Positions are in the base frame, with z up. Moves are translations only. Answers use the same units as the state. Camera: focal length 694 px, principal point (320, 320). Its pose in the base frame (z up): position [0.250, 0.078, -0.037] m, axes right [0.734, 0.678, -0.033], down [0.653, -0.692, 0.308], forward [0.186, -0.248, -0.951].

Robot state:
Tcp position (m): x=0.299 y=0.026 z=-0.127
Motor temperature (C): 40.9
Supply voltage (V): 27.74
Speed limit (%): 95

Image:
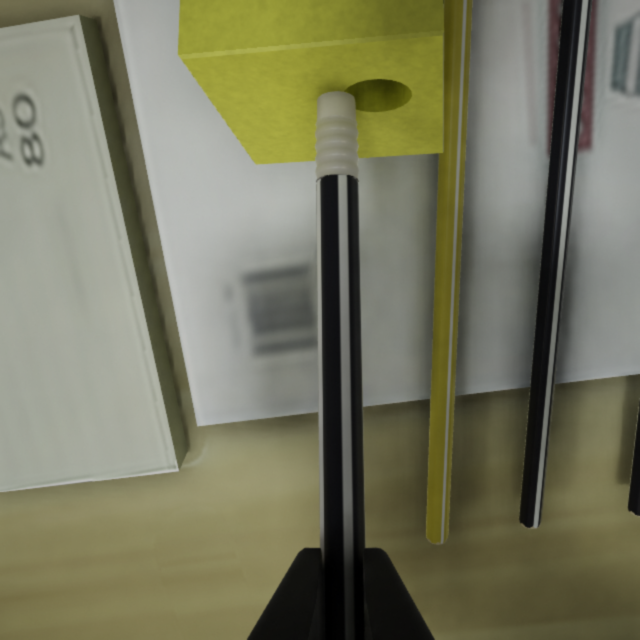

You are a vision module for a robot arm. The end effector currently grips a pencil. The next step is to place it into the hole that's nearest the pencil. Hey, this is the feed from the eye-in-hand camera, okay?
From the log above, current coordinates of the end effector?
x=0.299 y=0.026 z=-0.127
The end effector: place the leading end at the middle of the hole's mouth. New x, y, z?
x=0.304 y=0.031 z=-0.128
